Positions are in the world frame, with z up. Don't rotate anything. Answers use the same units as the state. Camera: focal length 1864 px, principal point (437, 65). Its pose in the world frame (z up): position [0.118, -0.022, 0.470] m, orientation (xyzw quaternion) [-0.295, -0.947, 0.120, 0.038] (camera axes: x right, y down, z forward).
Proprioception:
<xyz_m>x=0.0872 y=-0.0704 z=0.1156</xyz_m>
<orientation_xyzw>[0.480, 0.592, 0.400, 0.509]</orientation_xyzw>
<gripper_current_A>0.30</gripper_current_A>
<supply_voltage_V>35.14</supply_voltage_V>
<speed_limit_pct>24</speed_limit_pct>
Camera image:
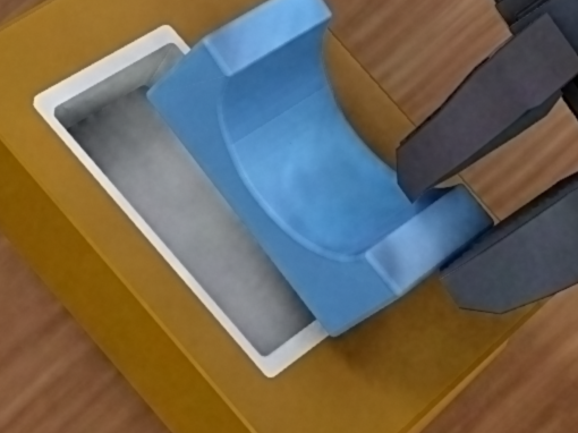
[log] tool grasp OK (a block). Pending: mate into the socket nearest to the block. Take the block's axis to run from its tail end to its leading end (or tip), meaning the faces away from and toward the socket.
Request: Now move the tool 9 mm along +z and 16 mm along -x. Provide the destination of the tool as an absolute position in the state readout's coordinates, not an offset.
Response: x=0.0712 y=-0.0704 z=0.1246

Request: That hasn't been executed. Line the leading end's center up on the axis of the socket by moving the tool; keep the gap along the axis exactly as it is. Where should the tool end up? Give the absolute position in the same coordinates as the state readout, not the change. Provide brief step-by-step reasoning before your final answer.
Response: Now at x=0.0872 y=-0.0704 z=0.1156
Move by x=0.0068 y=-0.0079 z=0.0042
x: 0.0872 + 0.0068 = 0.0940
y: -0.0704 - 0.0079 = -0.0783
z: 0.1156 + 0.0042 = 0.1198
So: x=0.0940 y=-0.0783 z=0.1198
